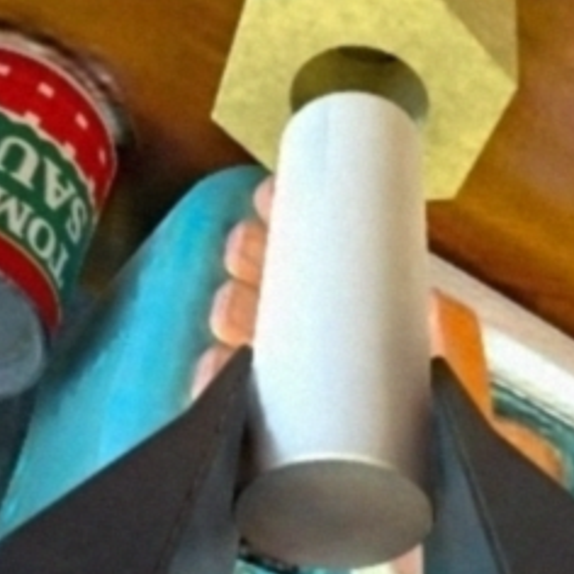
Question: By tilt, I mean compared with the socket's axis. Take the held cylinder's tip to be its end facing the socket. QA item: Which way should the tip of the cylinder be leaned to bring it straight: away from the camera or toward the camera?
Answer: The tip should be leaned 4° toward the camera.
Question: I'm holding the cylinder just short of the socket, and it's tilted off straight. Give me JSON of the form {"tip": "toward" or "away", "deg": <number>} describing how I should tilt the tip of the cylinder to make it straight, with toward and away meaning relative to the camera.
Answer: {"tip": "toward", "deg": 4}
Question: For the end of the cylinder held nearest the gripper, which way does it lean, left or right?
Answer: right
